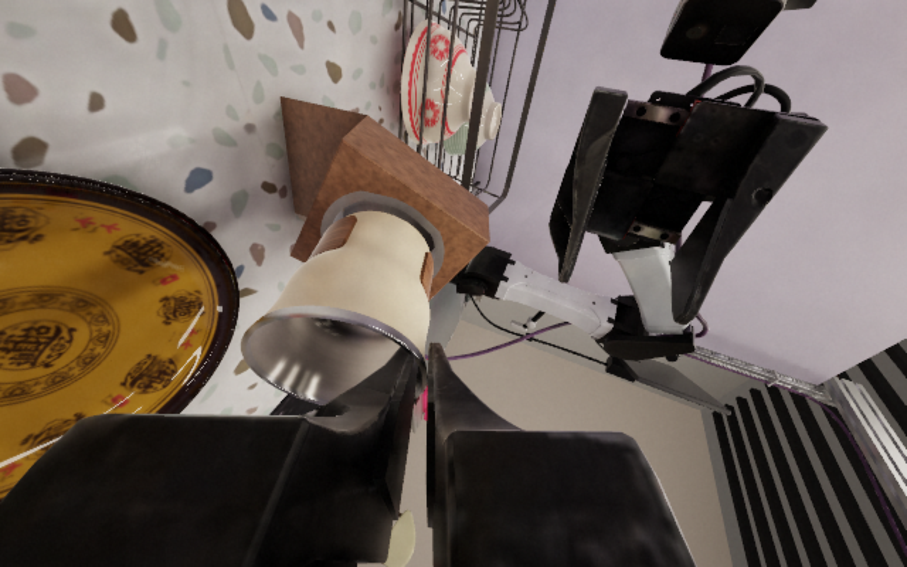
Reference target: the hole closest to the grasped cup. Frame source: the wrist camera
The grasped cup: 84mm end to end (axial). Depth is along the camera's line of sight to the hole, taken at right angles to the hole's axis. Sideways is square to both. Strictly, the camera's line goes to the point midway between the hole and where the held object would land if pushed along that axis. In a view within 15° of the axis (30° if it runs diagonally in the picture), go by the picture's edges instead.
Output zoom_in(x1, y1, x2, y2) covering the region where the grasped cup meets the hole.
zoom_in(250, 90, 580, 420)
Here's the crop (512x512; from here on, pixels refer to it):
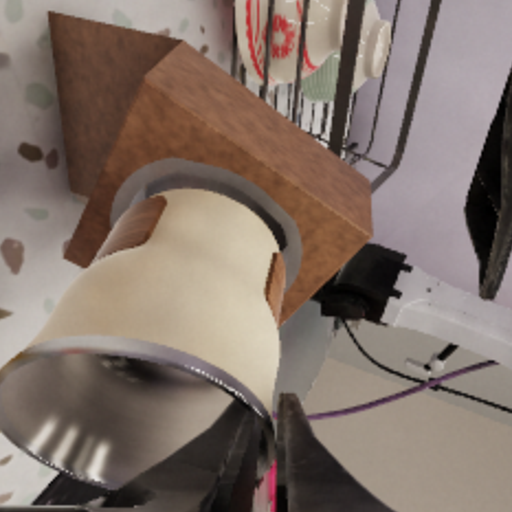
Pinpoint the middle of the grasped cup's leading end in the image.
(204, 256)
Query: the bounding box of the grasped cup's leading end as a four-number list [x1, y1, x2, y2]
[125, 187, 281, 311]
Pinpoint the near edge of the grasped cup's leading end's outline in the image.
(229, 195)
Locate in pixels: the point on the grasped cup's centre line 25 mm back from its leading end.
(189, 297)
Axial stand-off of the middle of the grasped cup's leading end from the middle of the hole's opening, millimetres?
11.7 mm
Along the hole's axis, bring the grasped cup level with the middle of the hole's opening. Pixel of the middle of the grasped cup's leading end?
(211, 240)
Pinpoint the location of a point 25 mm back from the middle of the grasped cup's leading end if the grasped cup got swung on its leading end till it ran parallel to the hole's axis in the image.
(188, 296)
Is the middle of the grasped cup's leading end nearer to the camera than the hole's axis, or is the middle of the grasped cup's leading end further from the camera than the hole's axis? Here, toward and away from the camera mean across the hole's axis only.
nearer
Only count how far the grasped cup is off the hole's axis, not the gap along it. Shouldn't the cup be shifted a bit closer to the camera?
No
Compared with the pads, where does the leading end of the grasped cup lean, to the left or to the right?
right
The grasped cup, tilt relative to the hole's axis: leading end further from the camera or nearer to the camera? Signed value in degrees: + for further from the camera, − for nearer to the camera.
0
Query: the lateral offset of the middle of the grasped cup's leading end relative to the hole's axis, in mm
4.1 mm
